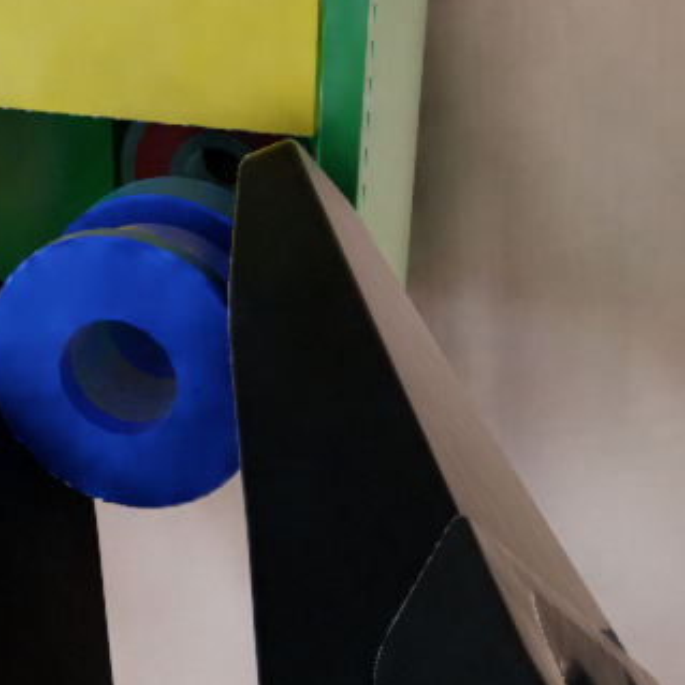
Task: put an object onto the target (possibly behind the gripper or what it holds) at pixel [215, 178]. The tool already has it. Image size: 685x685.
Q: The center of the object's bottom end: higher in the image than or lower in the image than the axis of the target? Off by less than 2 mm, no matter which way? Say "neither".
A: neither
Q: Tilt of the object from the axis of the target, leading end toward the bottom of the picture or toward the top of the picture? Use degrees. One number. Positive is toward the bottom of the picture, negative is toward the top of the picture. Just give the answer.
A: 5
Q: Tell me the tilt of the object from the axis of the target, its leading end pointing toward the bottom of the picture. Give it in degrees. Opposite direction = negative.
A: 5
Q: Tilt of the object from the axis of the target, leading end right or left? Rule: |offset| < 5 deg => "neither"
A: neither
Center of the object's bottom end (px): (183, 300)
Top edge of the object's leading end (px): (191, 176)
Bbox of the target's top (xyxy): [118, 81, 317, 270]
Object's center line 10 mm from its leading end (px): (137, 353)
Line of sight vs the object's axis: 29 deg
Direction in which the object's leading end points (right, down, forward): [0.39, -0.31, 0.87]
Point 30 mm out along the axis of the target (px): (101, 329)
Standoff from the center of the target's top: 22.8 mm
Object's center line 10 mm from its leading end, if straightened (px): (140, 364)
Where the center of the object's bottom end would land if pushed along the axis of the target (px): (256, 189)
